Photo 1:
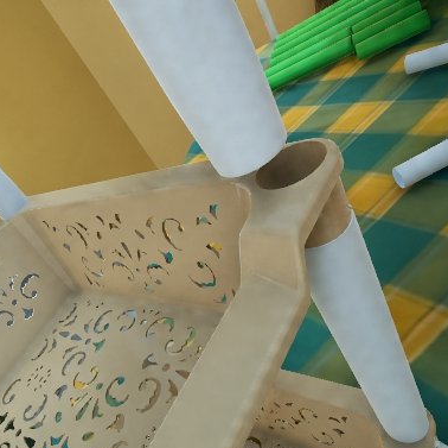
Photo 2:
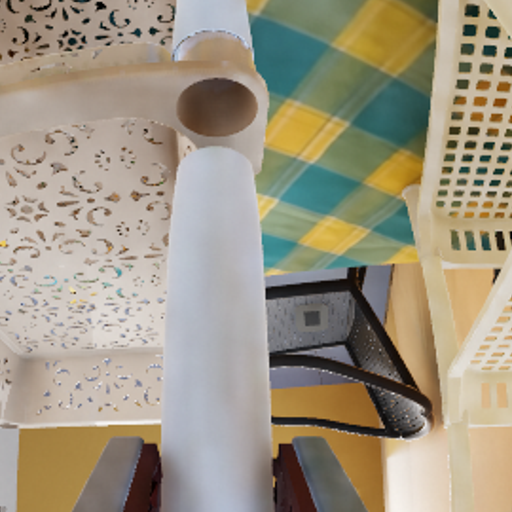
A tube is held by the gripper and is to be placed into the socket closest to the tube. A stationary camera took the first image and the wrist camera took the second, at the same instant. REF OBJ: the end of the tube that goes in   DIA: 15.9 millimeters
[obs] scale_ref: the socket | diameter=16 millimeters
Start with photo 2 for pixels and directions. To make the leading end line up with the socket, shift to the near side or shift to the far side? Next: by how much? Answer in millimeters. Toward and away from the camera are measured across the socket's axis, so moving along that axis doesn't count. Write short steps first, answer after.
Photo 2: leading end at (215, 171), socket at (216, 108)
Photo 1: leading end at (251, 153), socket at (289, 165)
Let g be the gap along the axis, d the offset away from photo 2's camera, and s the offset to the right in photo 2
s ≈ -0.5 mm
In photo 2 it looks 13.3 mm out along the axis: 0.63 g + 0.78 d = 13.3
In photo 1 it looks 5.6 mm out along the axis: 0.87 g - 0.4 d - 0.28 s = 5.6
Solving: g = 10.3 mm, d = 8.7 mm
Final answer: Near side, 8.7 mm
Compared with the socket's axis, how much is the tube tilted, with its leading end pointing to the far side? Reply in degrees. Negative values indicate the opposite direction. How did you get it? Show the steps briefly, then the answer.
Leading end at (215, 171)
50 mm back along its center line: (216, 406)
If it were straight, that would be at (218, 407)
The difference has a component of 0.9 px to the near side
At about 1.66 px/mm, that's 0.9 / 1.66 = 0.5 mm
Its rear end leans asin(0.5 / 50) = 1° that way, so its leading end points to the far side
Final answer: 1
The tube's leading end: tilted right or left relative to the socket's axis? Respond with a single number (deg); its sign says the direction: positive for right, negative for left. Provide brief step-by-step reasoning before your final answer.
Leading end at (215, 171)
50 mm back along its center line: (216, 406)
If it were straight, that would be at (218, 407)
The difference has a component of 2.3 px left
At about 6.27 px/mm, that's 2.3 / 6.27 = 0.4 mm
Its rear end leans asin(0.4 / 50) = 0° that way
Final answer: 0
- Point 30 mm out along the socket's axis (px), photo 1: (228, 34)
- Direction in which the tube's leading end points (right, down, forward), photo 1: [0.54, 0.64, 0.54]
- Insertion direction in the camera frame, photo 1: [0.54, 0.64, 0.55]
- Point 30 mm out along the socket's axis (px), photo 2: (218, 219)
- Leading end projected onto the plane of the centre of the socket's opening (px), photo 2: (214, 138)
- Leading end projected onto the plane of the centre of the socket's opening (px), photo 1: (271, 192)
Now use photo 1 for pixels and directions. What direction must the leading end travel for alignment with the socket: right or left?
Right
